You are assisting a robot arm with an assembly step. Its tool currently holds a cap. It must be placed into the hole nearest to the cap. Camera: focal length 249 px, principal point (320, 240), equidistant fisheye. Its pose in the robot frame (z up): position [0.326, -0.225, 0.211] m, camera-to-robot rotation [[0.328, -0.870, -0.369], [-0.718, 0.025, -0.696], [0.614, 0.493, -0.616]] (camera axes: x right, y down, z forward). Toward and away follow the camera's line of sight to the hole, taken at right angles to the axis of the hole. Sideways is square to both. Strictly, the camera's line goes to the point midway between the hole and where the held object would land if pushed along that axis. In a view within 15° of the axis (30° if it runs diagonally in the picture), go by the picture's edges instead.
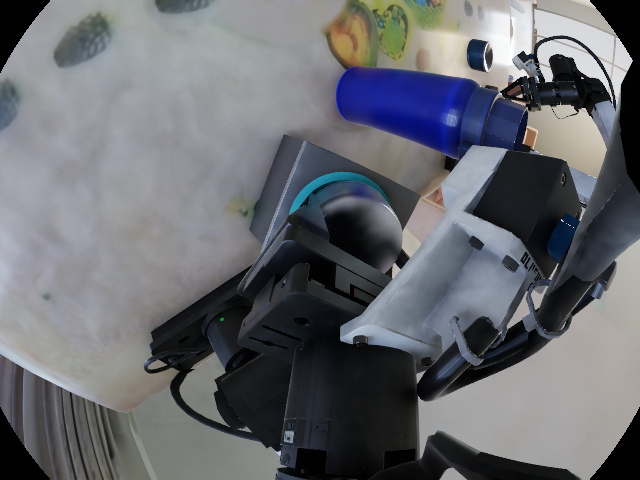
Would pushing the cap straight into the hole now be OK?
Not yet. Swing the cap's back end 5° to the right and 4° toward the viewer, pivoting on its leading end. Shift the cap 3.8 mm to the left and 1.1 mm away from the viewer. Then slide it straight in.
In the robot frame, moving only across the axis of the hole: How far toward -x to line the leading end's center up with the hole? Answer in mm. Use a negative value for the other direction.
3.6
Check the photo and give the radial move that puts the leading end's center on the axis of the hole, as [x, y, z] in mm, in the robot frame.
[-3.6, 1.4, -0.9]
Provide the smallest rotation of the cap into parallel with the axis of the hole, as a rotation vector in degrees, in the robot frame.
[0, 5, -3]
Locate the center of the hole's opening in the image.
(341, 225)
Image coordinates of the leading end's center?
(346, 224)
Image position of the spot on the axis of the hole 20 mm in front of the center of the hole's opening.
(346, 234)
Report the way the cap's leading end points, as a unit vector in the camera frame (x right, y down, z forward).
[-0.07, -0.48, 0.87]
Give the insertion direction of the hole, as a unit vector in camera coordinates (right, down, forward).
[-0.10, -0.39, 0.92]
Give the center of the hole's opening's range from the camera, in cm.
19.9 cm
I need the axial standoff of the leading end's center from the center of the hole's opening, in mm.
5.0
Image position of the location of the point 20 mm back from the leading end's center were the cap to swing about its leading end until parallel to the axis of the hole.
(352, 233)
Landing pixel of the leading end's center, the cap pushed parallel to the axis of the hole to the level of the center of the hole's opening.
(345, 222)
